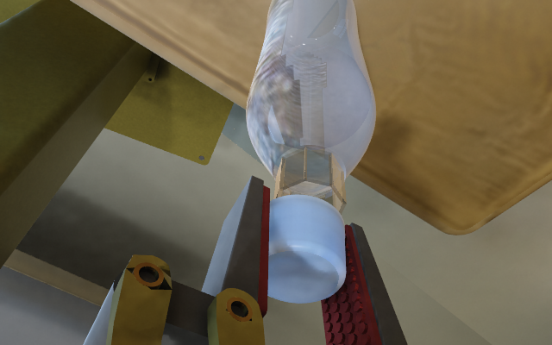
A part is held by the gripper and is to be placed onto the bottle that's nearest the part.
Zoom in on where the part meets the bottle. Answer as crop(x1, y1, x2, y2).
crop(240, 160, 390, 310)
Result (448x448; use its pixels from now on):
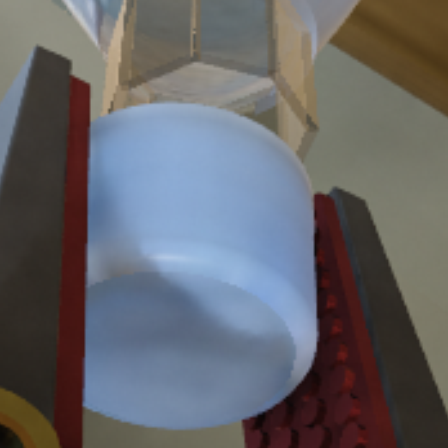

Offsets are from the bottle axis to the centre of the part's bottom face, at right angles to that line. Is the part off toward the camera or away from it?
away

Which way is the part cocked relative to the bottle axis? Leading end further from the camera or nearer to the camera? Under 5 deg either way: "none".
none

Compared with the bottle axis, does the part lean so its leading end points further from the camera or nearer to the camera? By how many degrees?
1 deg nearer

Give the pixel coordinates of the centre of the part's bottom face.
(177, 196)

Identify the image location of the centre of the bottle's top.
(207, 138)

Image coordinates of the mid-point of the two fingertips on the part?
(160, 208)

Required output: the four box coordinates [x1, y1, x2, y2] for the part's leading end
[45, 96, 312, 283]

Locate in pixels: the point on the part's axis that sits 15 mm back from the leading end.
(172, 296)

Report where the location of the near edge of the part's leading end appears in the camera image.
(180, 96)

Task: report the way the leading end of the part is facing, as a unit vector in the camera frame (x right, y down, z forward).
[0.08, -0.63, 0.77]

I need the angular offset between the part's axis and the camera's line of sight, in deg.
47

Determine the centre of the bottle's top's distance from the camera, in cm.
15.2 cm

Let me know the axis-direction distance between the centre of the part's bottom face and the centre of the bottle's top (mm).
6.0

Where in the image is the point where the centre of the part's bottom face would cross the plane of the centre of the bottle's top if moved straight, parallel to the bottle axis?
(179, 160)
